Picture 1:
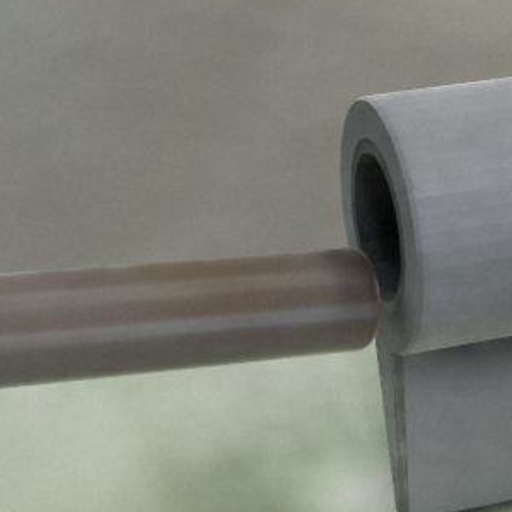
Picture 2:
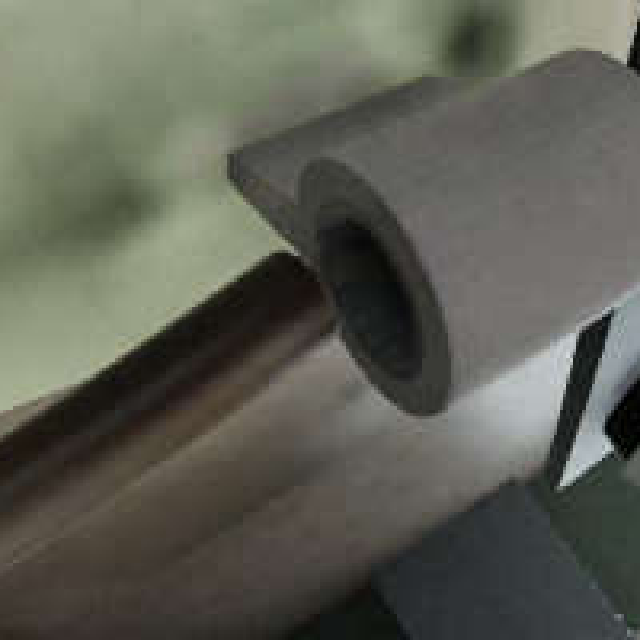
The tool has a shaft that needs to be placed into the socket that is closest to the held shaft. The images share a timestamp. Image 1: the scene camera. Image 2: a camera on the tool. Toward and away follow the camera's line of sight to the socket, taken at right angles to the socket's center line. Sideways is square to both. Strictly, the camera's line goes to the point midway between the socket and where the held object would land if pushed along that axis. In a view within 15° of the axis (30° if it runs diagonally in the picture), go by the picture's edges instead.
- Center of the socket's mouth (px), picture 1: (376, 227)
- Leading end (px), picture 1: (361, 298)
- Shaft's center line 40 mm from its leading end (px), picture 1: (22, 329)
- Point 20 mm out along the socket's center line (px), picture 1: (209, 253)
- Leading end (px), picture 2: (309, 289)
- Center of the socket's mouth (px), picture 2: (366, 290)
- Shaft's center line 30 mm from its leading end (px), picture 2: (88, 447)
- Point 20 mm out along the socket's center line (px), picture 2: (193, 370)
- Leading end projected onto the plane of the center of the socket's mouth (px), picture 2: (334, 278)
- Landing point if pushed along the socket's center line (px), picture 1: (387, 294)
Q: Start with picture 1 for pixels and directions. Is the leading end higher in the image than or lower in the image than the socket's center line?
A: Lower
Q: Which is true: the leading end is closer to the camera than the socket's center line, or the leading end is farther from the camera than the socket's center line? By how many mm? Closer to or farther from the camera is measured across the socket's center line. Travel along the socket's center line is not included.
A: Farther, 0.1 mm
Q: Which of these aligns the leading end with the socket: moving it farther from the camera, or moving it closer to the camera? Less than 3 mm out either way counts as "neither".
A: neither
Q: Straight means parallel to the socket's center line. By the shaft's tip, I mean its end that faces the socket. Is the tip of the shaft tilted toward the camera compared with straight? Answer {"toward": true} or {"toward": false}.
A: {"toward": false}
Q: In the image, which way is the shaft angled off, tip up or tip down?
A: Tip down
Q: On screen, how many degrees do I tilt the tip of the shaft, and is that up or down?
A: 4°, up
